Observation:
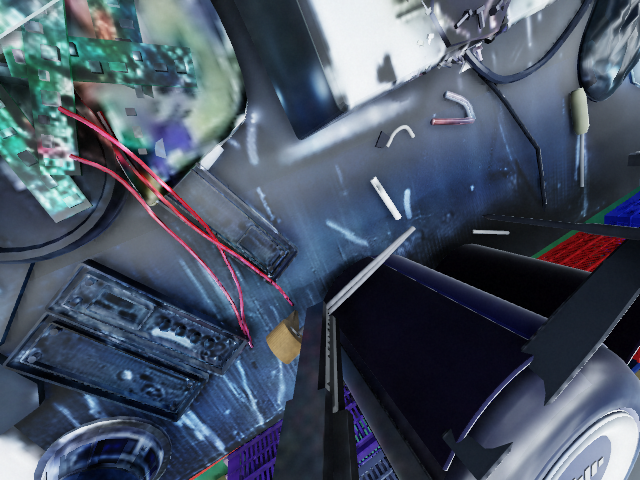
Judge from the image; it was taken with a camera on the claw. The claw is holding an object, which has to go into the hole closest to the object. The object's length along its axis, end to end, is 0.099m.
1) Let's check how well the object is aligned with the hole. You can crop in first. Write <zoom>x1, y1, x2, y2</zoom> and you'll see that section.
<zoom>280, 280, 380, 380</zoom>
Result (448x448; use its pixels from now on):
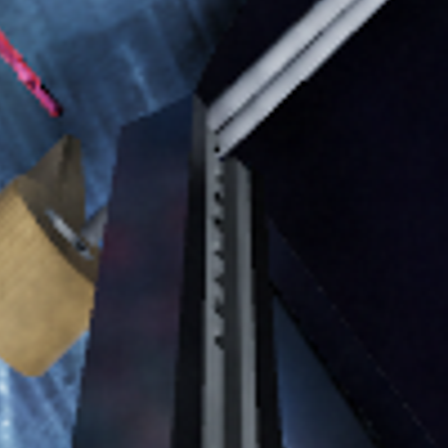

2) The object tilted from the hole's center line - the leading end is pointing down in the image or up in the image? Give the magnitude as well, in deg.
1° up

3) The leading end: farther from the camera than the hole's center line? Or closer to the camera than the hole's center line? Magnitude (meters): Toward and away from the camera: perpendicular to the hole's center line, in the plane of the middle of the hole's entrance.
Unclear from this view: probably between 0.002 m closer and 0.010 m farther. A closer look or another angle would help.

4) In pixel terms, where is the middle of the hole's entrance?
(69, 234)

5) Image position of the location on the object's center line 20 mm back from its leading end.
(198, 146)

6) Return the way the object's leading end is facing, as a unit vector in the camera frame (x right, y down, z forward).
[-0.73, 0.69, -0.02]

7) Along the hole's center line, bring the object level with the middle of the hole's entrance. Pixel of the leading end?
(88, 251)

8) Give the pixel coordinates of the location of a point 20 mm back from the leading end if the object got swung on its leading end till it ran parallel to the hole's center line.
(197, 143)
